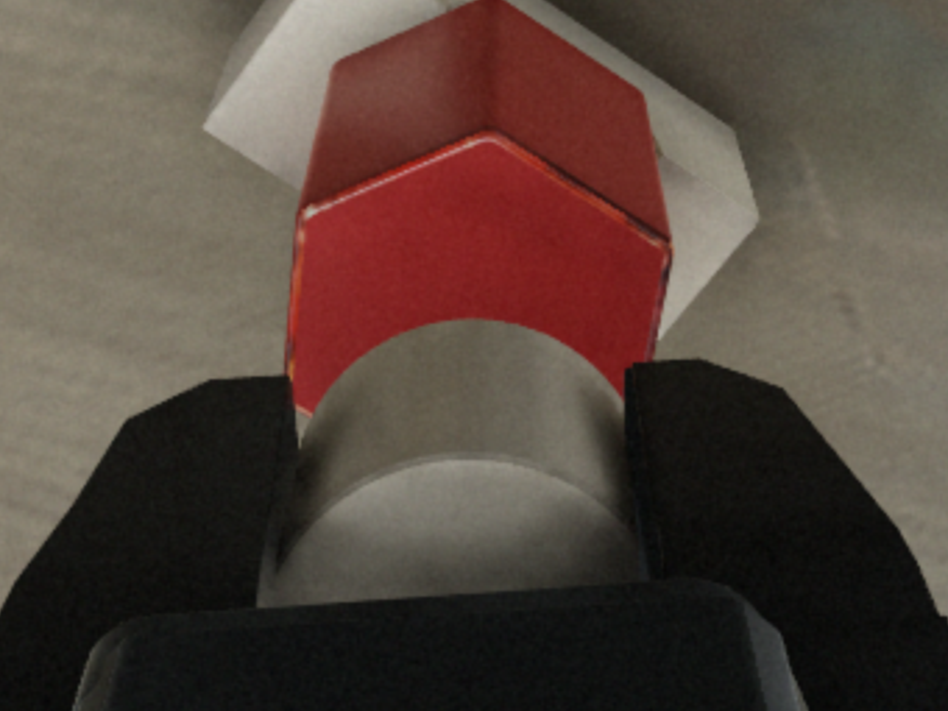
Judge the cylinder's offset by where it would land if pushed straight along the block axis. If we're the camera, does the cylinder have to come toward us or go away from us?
away from us

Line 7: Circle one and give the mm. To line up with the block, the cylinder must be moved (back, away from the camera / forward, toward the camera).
Back, away from the camera, 2.9 mm

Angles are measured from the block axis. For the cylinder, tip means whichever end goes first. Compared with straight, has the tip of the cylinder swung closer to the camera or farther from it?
farther

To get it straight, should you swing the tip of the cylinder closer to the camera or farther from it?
closer

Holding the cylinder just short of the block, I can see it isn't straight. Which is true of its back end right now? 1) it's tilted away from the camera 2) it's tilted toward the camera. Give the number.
2
